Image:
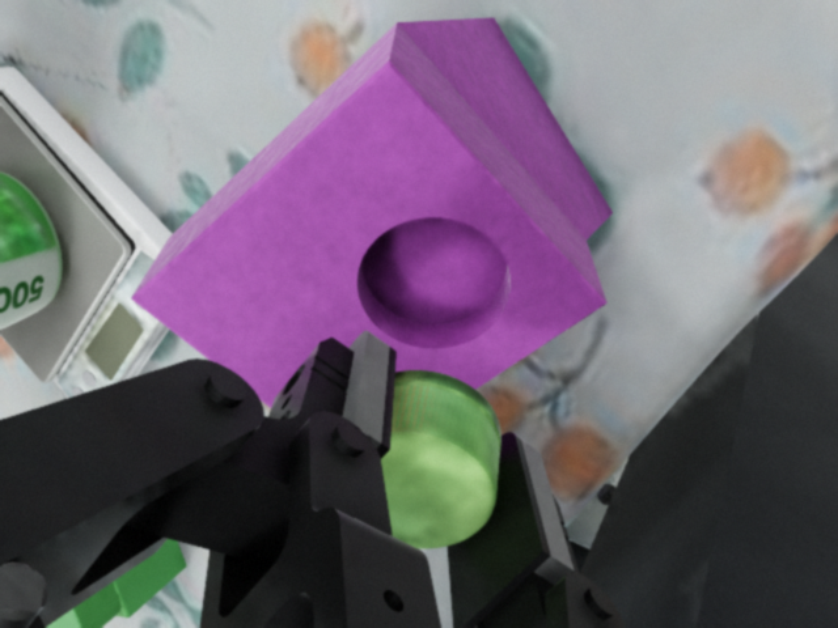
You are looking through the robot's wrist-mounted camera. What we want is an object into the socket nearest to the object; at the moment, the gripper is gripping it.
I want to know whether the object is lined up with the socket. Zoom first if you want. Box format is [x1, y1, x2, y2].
[190, 180, 580, 570]
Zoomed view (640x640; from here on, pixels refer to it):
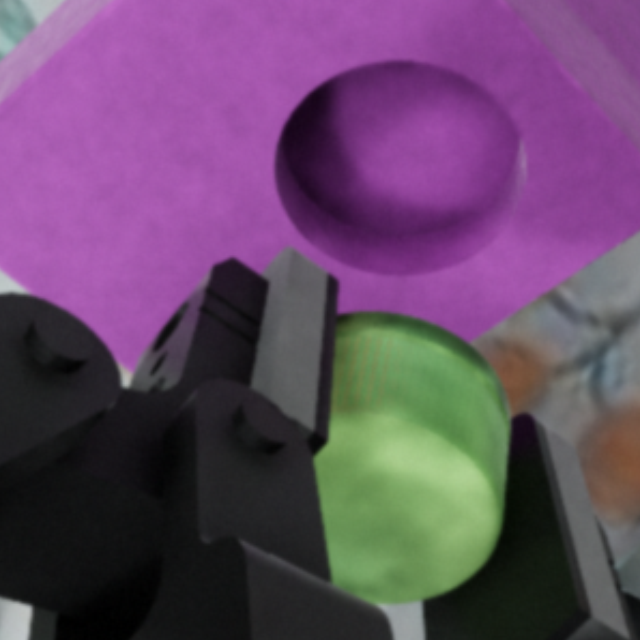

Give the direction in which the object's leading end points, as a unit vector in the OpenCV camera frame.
[0.12, -0.54, 0.83]

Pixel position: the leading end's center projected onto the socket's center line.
[397, 326]

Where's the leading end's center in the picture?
[382, 412]

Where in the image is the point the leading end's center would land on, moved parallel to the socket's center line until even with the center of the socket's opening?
[387, 252]

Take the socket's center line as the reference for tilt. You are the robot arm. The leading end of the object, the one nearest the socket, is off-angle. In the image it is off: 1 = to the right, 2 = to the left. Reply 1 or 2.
1

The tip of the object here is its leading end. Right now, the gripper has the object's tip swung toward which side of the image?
Right

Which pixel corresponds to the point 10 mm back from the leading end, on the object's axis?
[372, 471]

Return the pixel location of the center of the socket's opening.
[399, 174]

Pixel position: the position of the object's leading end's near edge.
[384, 310]

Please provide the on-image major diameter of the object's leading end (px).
255

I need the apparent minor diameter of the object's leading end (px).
191

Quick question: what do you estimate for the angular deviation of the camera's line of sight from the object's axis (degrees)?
42

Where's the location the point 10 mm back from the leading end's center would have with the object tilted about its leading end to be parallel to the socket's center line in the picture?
[380, 473]

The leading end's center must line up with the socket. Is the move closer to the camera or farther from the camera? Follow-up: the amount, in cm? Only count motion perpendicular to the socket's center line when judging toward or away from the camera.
1.3 cm closer

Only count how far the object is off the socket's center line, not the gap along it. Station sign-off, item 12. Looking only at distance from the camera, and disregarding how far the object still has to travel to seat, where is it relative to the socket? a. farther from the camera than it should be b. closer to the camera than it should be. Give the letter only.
a

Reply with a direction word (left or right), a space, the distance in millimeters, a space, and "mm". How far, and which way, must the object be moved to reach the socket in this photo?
right 1 mm

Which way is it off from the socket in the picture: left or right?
Left
